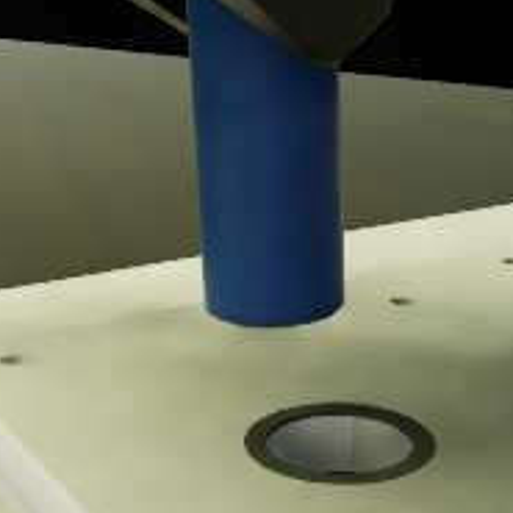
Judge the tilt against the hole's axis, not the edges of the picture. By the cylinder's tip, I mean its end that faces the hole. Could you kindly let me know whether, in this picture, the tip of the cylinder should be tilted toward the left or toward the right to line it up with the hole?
The tip should be tilted toward the left.
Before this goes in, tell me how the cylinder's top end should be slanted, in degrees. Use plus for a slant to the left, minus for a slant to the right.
-2°
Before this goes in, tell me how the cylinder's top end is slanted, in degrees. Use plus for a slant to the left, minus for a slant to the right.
+2°
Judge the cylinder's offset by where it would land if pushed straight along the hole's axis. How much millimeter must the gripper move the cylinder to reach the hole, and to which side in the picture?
7 mm to the right
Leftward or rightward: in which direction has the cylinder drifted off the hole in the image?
Leftward
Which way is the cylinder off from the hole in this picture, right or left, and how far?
Left, 7 mm
